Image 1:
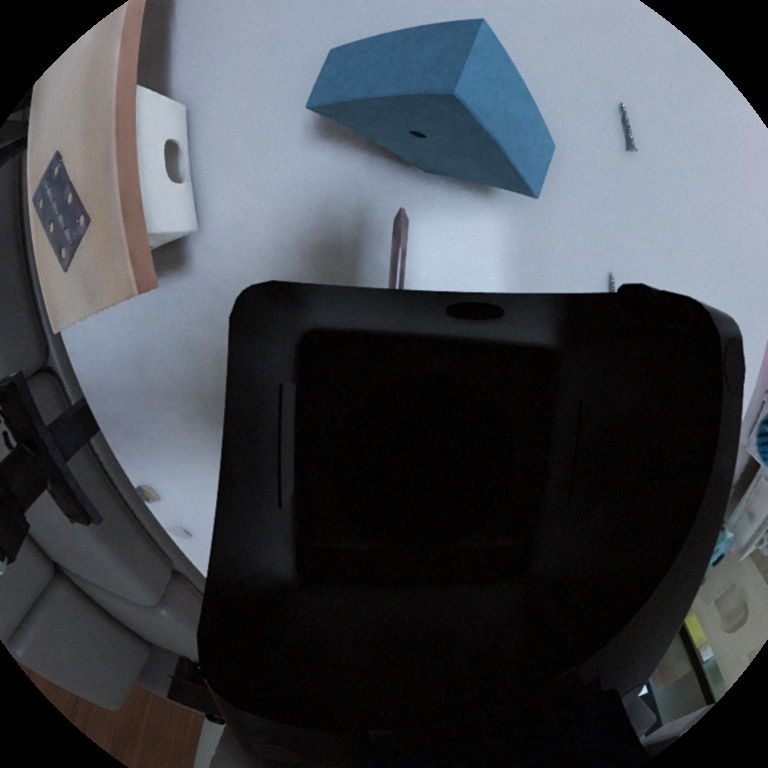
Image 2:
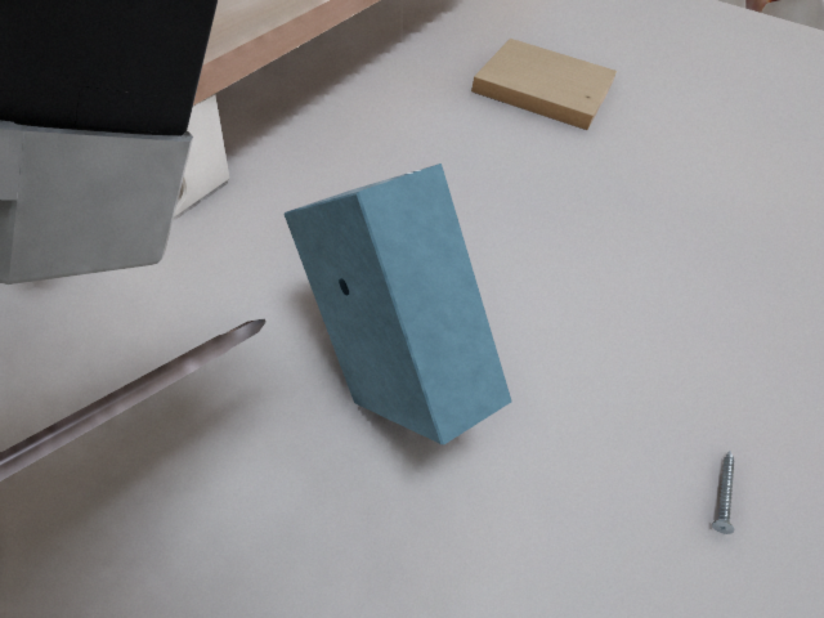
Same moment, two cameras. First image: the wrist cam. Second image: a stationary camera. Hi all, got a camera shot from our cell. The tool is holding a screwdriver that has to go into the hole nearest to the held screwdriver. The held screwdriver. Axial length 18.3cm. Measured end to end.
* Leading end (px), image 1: [402, 207]
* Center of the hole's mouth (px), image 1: [417, 134]
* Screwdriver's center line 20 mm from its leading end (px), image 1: [397, 268]
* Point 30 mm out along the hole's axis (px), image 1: [389, 213]
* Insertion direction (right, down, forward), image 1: [0.31, -0.85, -0.43]
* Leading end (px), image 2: [264, 320]
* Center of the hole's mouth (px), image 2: [343, 287]
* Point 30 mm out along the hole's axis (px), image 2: [251, 326]
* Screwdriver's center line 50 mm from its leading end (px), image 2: [81, 423]
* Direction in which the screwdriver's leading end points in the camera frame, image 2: [0.62, -0.43, 0.65]
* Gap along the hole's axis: 27.3 mm
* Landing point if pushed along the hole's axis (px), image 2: [350, 283]
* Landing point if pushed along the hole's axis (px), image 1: [429, 133]
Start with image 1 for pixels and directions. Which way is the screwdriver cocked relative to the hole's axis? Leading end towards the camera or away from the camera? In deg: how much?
Away, 8 degrees
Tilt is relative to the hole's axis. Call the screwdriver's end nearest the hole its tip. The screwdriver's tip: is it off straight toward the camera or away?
Away, by 8°.
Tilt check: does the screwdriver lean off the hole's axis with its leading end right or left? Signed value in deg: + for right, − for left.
-13
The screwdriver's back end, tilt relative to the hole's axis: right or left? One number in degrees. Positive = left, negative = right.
-13
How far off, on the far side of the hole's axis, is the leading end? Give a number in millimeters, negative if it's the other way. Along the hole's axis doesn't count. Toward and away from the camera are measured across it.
-4.5
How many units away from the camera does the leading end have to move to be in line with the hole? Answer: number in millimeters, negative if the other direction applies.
4.5
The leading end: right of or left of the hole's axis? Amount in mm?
Right, 3.3 mm
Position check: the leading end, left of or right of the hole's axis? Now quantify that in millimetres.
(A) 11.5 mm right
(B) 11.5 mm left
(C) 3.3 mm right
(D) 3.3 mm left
C
